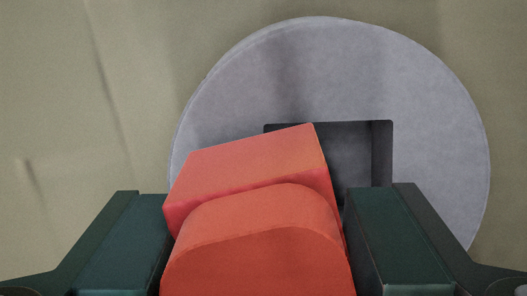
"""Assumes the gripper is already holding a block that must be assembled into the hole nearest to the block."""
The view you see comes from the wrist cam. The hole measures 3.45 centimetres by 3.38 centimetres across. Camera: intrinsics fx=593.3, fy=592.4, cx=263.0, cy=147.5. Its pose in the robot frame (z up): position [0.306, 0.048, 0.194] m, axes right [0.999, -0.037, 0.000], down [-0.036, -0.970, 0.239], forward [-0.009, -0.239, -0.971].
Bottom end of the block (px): x=265, y=197
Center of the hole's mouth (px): x=328, y=185
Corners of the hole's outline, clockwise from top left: x=262, y=124, x=393, y=119, x=391, y=243, x=267, y=247
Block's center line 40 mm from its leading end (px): x=264, y=268
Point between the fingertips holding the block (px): x=266, y=226
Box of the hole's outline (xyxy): [262, 119, 393, 247]
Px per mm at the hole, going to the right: 3.8
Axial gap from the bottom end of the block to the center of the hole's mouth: 11 mm
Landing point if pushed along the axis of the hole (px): x=265, y=184

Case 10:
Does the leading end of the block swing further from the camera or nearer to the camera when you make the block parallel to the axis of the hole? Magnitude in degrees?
0°

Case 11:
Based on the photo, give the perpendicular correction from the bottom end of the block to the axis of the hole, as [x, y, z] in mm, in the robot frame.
[16.8, -0.9, 0.0]

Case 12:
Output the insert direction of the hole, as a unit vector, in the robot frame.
[0.00, 0.00, -1.00]

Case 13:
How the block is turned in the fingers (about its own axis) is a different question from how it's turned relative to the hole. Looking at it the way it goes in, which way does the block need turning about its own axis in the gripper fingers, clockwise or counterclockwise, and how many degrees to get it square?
13° clockwise

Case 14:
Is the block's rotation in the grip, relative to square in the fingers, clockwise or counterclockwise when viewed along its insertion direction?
Counterclockwise

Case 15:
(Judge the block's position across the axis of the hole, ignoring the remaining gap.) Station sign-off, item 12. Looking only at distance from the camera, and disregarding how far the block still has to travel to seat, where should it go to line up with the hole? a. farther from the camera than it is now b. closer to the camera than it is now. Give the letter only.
a

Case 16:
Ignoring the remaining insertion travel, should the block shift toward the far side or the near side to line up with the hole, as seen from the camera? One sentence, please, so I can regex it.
It should shift toward the far side.

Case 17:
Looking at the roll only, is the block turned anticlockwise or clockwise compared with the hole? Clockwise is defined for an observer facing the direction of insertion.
Anticlockwise

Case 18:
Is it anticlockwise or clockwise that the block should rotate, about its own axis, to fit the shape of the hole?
Clockwise

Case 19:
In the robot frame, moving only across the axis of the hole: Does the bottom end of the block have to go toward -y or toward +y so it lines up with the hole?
-y

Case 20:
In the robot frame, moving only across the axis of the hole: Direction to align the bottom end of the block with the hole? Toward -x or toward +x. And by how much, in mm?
+x, 17 mm
